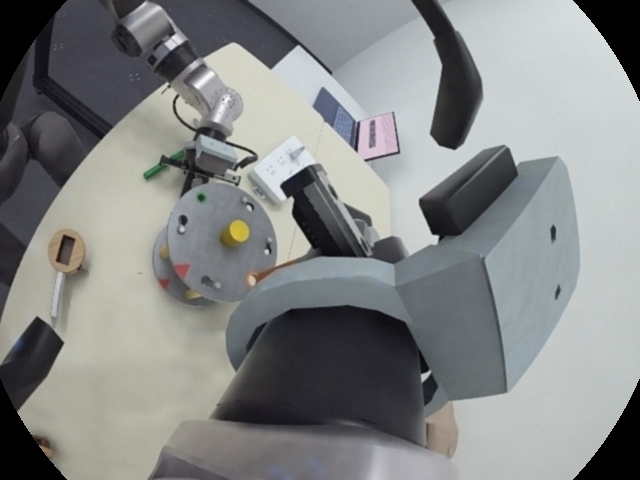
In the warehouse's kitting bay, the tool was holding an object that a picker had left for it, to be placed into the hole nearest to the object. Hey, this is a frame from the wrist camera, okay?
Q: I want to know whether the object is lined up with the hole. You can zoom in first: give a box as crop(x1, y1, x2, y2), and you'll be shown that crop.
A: crop(200, 240, 300, 340)
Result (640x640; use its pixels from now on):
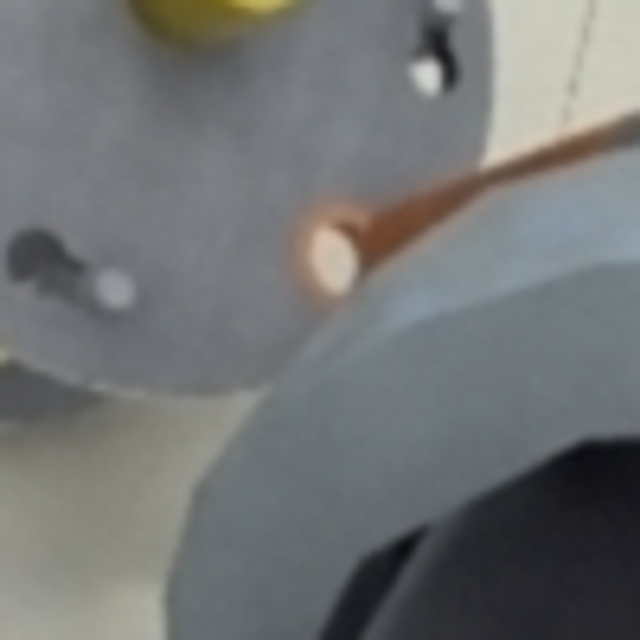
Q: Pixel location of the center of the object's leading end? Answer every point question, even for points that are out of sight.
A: x=383, y=248
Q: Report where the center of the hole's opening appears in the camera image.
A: x=342, y=257
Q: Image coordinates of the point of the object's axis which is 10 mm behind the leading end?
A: x=416, y=236
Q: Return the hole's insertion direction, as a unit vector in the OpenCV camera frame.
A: [-0.71, 0.28, 0.64]
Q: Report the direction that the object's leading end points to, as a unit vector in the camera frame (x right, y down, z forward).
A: [-0.71, 0.30, 0.64]
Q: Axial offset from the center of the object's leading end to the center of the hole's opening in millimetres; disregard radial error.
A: 19.6 mm
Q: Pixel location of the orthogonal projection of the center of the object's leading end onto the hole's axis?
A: x=403, y=239
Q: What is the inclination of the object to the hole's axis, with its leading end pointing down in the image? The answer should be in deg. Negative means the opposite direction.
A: +1
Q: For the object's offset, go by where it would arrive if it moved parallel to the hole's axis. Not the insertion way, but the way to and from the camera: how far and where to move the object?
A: 4.4 mm farther from the camera
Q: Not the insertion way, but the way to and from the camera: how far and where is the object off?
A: 4.4 mm too close to the camera
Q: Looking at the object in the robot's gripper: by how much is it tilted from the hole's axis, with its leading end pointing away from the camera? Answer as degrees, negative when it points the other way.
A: 0
